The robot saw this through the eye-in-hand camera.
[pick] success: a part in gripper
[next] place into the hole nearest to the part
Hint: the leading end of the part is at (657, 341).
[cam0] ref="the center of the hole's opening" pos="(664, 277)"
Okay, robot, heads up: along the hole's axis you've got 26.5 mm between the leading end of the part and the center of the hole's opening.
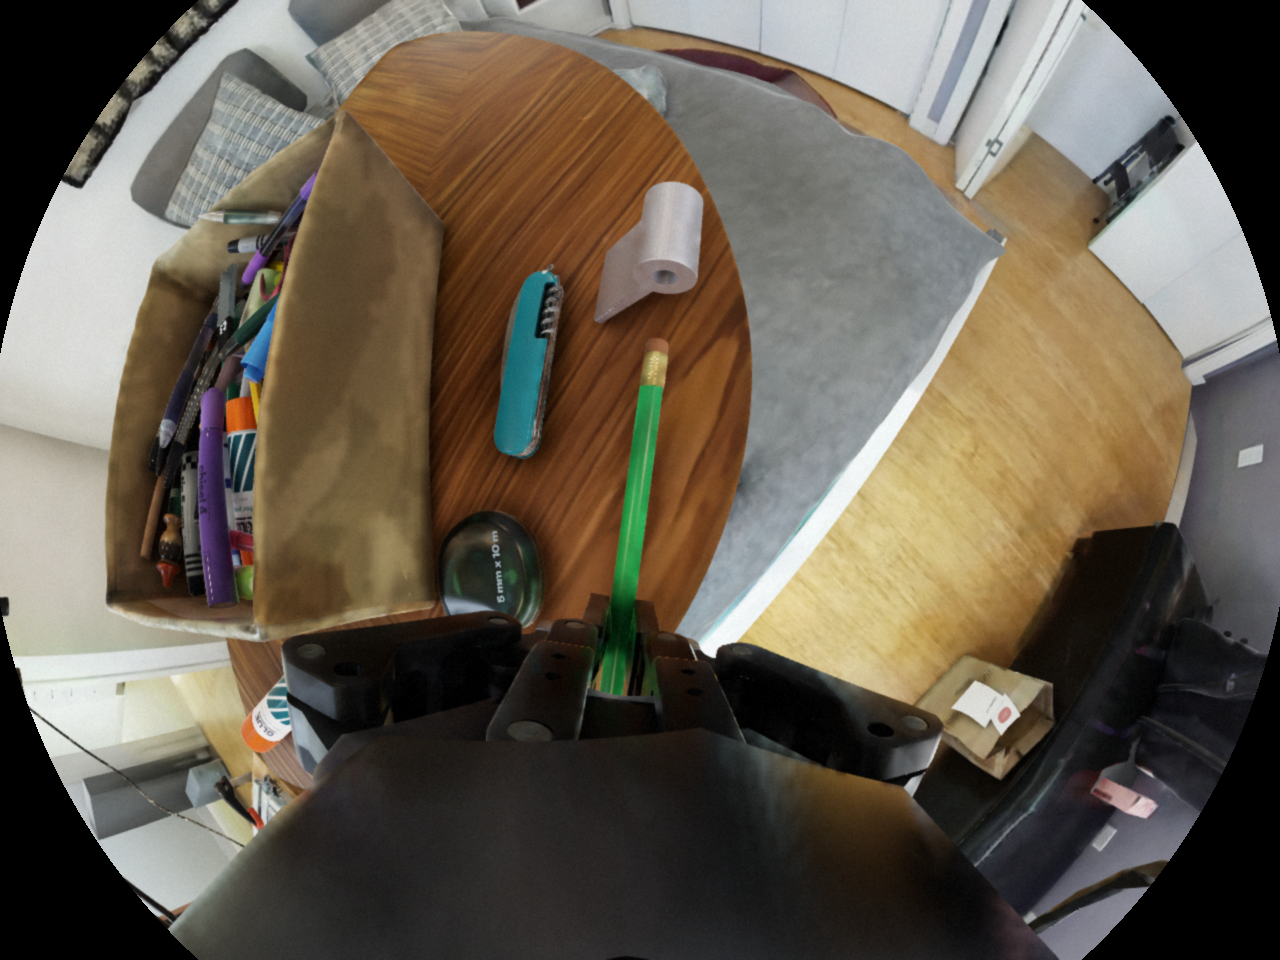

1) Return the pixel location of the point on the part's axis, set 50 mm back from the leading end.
(640, 472)
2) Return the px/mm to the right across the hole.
2.6
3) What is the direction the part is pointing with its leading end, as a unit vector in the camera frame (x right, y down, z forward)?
[0.13, -0.99, 0.11]
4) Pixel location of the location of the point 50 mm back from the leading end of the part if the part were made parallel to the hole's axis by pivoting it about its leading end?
(642, 472)
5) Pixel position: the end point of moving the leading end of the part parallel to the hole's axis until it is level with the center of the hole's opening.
(665, 282)
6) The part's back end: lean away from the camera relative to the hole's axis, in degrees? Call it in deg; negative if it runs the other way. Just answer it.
1
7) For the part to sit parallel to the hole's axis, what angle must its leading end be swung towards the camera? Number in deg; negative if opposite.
-1
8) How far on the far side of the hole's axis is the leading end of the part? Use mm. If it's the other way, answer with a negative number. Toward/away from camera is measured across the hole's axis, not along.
3.7
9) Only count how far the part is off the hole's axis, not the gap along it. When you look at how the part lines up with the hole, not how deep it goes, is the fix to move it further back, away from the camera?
No
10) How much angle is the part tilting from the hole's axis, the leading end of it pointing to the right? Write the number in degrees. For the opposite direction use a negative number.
0
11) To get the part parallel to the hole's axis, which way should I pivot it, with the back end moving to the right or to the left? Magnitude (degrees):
0 deg
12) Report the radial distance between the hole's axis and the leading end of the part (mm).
3.7 mm
